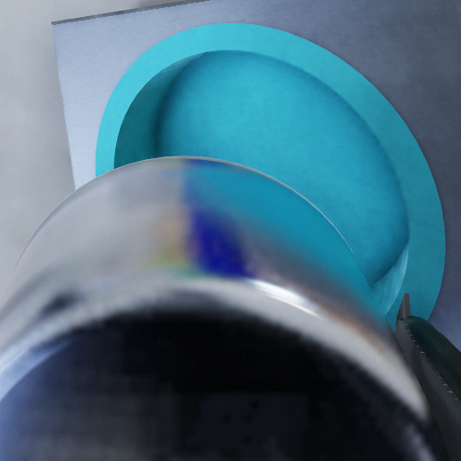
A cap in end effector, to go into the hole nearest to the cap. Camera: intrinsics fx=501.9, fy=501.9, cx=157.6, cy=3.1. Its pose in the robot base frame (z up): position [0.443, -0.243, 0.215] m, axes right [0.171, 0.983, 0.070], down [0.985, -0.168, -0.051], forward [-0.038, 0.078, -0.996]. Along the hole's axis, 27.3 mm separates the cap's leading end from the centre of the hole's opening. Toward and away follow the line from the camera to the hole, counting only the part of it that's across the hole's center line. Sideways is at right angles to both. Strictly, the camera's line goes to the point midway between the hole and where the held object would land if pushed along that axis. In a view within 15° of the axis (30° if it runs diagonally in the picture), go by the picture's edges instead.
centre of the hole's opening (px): (238, 202)
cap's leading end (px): (186, 328)
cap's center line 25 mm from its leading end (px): (187, 452)
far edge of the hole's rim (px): (163, 295)
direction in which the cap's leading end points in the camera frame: [0.05, -0.07, 1.00]
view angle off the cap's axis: 37°
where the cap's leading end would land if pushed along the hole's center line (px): (238, 259)
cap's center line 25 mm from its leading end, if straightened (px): (111, 429)
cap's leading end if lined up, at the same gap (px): (186, 258)
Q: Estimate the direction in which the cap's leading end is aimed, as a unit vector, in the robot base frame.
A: [-0.10, 0.14, -0.98]
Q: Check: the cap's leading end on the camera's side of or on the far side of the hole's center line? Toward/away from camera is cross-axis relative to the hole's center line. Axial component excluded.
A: far side
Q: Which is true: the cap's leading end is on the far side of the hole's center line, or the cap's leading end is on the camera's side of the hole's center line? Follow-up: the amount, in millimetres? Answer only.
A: far side, 12 mm
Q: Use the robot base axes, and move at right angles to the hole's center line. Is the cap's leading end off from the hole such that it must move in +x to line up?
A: no
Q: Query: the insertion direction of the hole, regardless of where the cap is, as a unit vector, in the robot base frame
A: [0.00, 0.57, -0.82]
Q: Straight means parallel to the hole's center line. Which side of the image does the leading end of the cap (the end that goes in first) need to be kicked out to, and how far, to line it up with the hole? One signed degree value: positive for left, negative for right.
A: -23°
